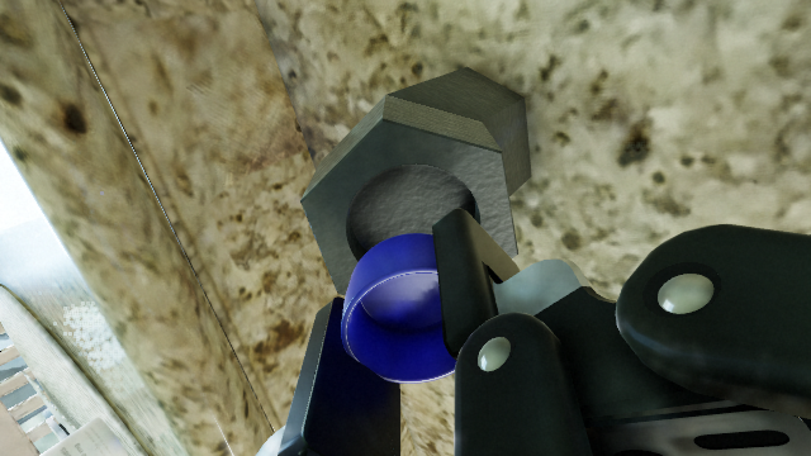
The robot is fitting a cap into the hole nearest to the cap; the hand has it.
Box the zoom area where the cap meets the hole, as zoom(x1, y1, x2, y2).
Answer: zoom(260, 80, 550, 370)
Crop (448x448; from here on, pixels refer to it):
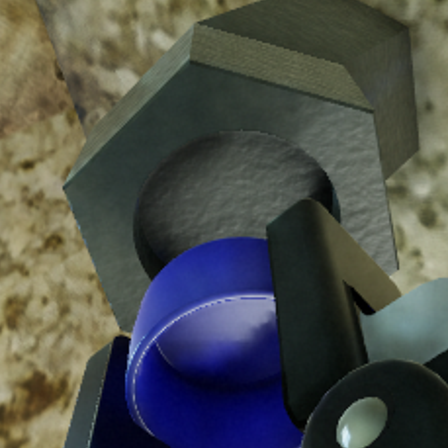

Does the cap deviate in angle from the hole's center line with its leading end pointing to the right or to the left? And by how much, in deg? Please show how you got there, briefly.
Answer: Leading end at (235, 314)
10 mm back along its center line: (241, 362)
If it were straight, that would be at (237, 358)
The difference has a component of 3.9 px to the right
At about 7.57 px/mm, that's 3.9 / 7.57 = 0.5 mm
Its back end leans asin(0.5 / 10) = 3° that way, so its leading end points to the left
Answer: 3 deg left

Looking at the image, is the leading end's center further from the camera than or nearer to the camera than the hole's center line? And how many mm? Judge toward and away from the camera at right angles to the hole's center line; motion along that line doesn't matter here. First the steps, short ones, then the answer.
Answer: Leading end at (235, 314), hole at (237, 231)
Gap along the axis ≈ 19.1 mm
Pushed straight in, it lands at (232, 250)
Its miss has a component of 18.5 px further from the camera
Scale that way ≈ 5.18 px/mm
Offset = 18.5 / 5.18 = 3.6 mm
Answer: 3.6 mm further
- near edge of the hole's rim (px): (231, 130)
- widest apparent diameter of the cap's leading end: 191 px
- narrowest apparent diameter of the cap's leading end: 152 px
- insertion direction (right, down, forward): [-0.01, -0.46, 0.89]
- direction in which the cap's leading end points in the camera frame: [-0.07, -0.51, 0.85]
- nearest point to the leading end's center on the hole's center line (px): (240, 293)
